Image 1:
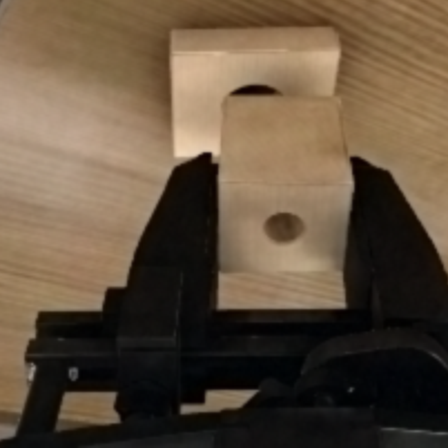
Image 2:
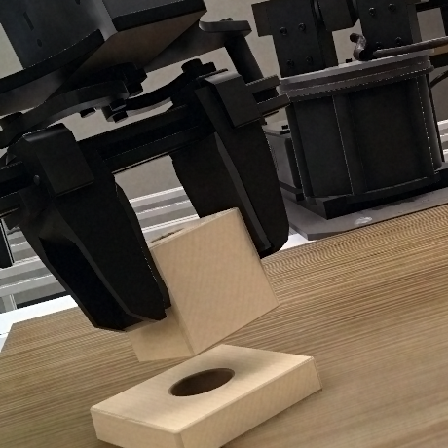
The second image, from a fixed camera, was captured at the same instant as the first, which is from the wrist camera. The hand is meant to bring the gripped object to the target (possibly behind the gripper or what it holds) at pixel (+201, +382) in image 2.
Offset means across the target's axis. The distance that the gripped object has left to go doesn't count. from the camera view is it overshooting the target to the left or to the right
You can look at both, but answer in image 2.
to the right

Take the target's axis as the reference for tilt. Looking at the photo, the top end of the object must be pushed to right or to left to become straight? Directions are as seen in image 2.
right

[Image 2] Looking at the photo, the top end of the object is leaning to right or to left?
left

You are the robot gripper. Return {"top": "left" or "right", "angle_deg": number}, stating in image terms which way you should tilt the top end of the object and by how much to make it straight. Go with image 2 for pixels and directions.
{"top": "right", "angle_deg": 9}

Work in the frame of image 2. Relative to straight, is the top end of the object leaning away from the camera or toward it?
It leans 5 degrees away from the camera.

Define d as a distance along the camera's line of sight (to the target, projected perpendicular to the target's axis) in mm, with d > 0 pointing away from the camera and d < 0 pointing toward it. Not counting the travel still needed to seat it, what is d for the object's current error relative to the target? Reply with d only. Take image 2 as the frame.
4

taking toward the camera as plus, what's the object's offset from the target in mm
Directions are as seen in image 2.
-4 mm
